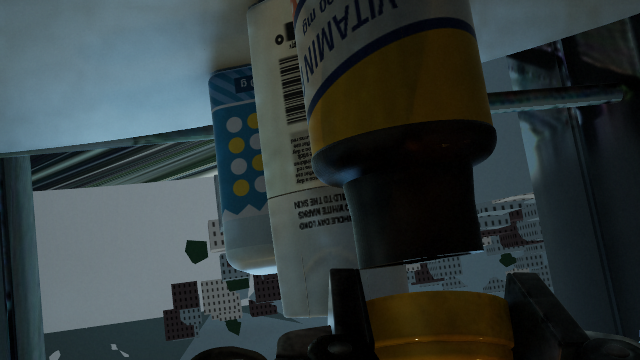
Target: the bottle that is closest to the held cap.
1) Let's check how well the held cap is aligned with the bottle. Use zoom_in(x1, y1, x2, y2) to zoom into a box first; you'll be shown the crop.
zoom_in(310, 120, 550, 360)
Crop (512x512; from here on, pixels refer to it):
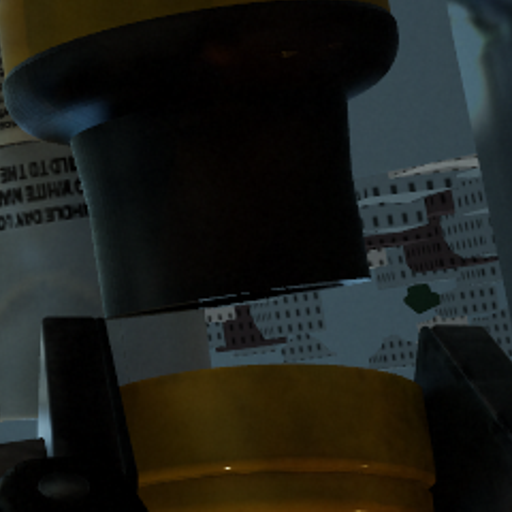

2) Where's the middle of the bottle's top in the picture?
[236, 300]

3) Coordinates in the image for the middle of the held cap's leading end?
[249, 408]

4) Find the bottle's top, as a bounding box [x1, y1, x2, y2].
[103, 280, 372, 319]

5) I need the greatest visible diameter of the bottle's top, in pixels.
271 px

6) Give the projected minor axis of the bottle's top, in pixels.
10 px

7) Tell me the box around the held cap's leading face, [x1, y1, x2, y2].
[78, 363, 424, 444]

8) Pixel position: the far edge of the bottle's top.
[237, 304]

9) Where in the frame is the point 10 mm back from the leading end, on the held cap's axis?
[256, 495]

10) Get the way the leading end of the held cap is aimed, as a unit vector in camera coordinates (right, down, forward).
[-0.02, -0.91, 0.41]

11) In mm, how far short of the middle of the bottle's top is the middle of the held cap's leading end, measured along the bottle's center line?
12.6 mm

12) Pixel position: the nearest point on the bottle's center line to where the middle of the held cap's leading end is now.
[253, 407]

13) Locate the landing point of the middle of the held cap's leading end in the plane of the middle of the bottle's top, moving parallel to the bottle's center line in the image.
[232, 301]

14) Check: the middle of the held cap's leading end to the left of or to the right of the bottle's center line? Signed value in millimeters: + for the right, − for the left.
-0.6

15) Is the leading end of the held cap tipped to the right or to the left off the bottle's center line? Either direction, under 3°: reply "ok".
right

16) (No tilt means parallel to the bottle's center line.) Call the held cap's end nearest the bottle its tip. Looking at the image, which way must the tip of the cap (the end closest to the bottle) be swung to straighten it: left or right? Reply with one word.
left

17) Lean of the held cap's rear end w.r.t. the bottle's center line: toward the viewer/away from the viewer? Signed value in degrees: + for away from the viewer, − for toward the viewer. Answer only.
-15

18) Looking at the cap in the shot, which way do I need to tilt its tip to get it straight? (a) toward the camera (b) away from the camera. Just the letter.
a
